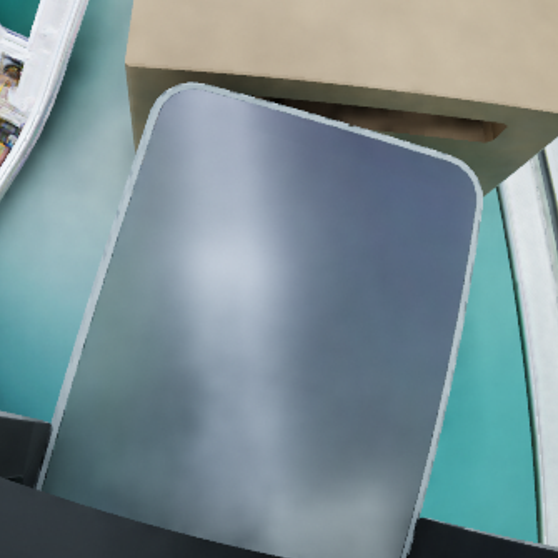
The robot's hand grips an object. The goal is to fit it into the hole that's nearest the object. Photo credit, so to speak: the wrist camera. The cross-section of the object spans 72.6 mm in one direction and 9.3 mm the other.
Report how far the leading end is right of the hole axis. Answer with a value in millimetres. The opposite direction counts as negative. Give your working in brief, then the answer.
Leading end at [327, 125], hole at [358, 117]
Gap along the axis ≈ 8.3 mm
Pushed straight in, it lands at [326, 91]
Its miss has a component of 30.9 px left
Scale that way ≈ 4.37 px/mm
Offset = 30.9 / 4.37 = 7.1 mm
=> -7.1

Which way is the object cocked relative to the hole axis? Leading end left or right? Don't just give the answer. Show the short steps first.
Leading end at [327, 125]
50 mm back along its center line: [270, 355]
If it were straight, that would be at [325, 362]
The difference has a component of 54.6 px left
At about 5.16 px/mm, that's 54.6 / 5.16 = 10.6 mm
Its back end leans asin(10.6 / 50) = 12° that way, so its leading end points right
=> Right

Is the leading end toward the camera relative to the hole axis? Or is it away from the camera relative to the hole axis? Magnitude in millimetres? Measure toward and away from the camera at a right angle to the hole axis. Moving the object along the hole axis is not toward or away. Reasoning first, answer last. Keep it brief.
Leading end at [327, 125], hole at [358, 117]
Gap along the axis ≈ 8.3 mm
Pushed straight in, it lands at [326, 91]
Its miss has a component of 26.2 px toward the camera
Scale that way ≈ 2.04 px/mm
Offset = 26.2 / 2.04 = 12.8 mm
=> 12.8 mm toward

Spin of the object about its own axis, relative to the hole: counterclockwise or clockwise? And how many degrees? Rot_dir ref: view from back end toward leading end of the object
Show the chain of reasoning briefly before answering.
Across its leading end, its midline runs from [182, 86] to [464, 167]
Matched to the hole, that would run from [182, 85] to [464, 168]
So it's rolled about 0°
=> 0 deg
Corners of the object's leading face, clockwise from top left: [182, 76], [472, 160], [456, 174], [182, 95]
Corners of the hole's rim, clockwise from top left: [200, 91], [510, 124], [490, 143], [198, 114]
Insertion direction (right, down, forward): [0.06, -0.95, 0.31]
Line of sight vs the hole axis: 63 deg
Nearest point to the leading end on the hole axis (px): [359, 149]
